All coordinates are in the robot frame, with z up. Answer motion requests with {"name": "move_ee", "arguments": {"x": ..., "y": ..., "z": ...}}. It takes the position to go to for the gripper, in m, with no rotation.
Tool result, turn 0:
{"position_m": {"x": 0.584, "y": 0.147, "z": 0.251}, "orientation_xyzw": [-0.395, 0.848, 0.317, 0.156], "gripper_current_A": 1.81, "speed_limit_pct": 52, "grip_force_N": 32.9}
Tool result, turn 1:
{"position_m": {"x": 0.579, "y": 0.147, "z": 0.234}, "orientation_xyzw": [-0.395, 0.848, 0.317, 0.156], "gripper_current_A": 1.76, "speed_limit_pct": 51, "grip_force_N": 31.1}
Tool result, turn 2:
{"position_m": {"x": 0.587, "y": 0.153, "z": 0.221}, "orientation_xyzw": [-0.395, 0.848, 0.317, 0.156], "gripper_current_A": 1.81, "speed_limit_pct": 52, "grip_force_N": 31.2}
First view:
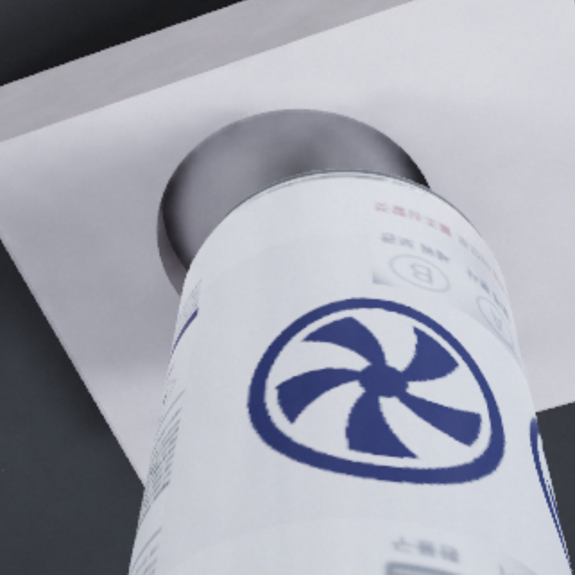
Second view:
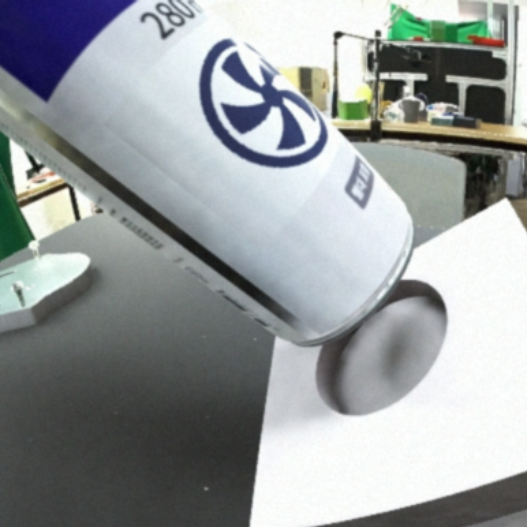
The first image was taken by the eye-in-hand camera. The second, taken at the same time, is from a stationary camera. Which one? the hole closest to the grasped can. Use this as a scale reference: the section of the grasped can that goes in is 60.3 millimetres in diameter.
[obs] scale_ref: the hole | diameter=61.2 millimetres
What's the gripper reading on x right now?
0.587
